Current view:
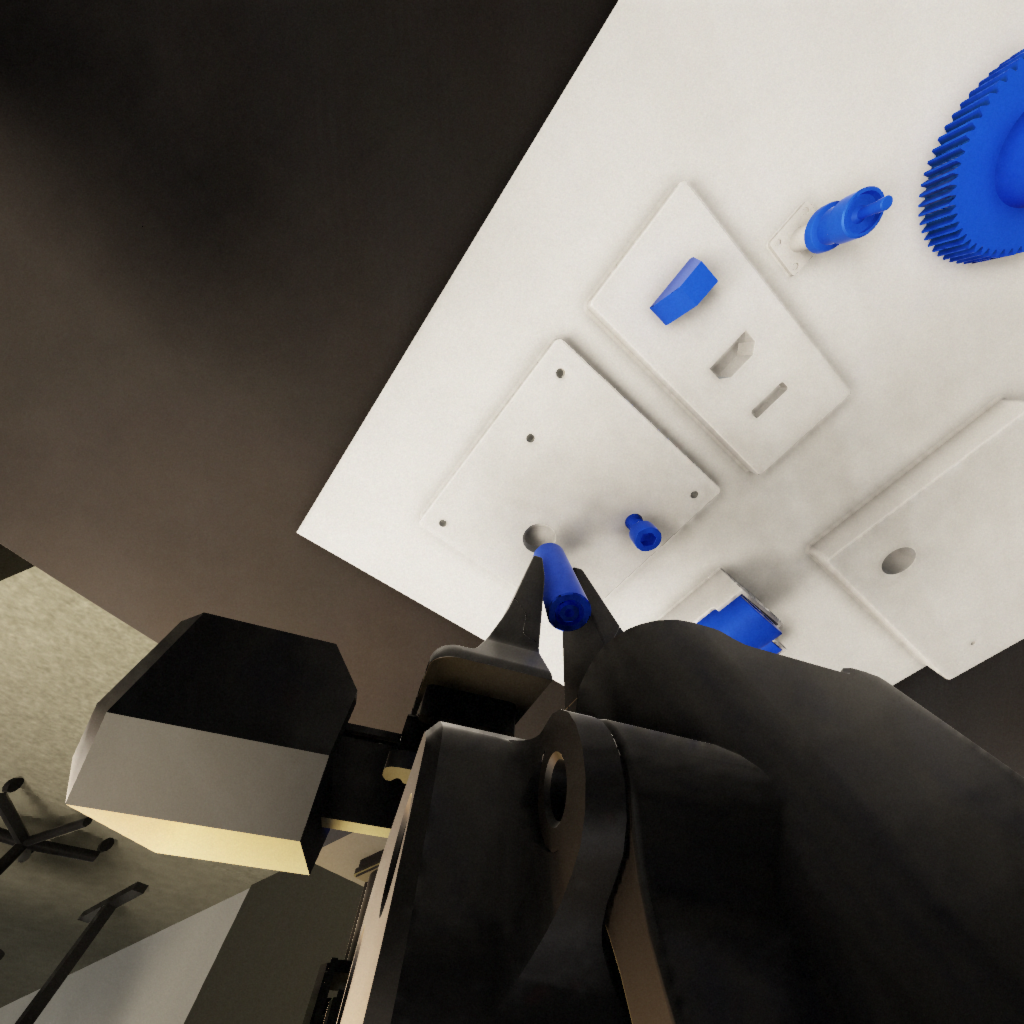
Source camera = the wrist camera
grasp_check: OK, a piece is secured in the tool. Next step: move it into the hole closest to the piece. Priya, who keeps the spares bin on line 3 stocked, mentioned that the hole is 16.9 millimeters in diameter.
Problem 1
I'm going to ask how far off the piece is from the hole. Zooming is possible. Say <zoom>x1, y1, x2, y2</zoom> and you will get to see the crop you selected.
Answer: <zoom>470, 500, 630, 660</zoom>
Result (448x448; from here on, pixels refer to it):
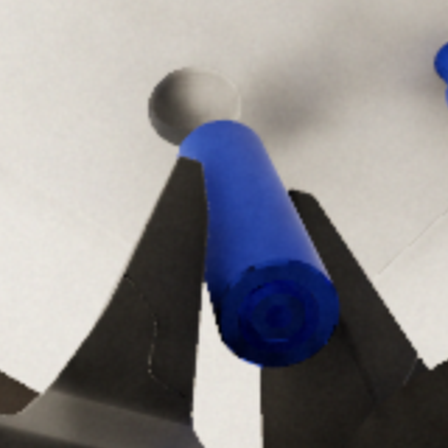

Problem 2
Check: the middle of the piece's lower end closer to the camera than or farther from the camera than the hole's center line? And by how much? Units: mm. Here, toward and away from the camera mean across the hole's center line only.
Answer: 5.4 mm farther

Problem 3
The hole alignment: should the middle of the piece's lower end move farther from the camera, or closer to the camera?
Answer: closer

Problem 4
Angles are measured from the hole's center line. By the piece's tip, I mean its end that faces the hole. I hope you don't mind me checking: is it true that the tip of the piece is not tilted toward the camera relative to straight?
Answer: Yes

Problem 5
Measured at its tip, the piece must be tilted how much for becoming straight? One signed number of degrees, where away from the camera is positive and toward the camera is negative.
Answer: -6.7°

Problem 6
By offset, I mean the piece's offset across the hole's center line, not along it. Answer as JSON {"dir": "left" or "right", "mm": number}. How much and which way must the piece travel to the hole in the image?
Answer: {"dir": "left", "mm": 2.8}

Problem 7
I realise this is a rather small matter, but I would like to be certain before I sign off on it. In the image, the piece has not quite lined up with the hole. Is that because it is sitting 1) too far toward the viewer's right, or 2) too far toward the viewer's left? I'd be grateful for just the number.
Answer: 1

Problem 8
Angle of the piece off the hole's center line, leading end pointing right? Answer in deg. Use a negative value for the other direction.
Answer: -3.0

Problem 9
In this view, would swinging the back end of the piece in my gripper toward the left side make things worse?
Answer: No

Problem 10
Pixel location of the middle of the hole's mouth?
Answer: [194, 108]

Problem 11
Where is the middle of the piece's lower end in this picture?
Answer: [221, 160]

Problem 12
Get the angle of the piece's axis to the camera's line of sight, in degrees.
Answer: 25.8

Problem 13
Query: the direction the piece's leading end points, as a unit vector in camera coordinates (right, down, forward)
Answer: [-0.05, -0.28, 0.96]

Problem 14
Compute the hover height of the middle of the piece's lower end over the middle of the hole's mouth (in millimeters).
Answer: 11.2

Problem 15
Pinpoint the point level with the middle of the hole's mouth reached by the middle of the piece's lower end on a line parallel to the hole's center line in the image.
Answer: [214, 129]

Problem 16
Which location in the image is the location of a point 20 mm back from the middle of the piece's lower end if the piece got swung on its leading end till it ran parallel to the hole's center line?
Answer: [236, 226]
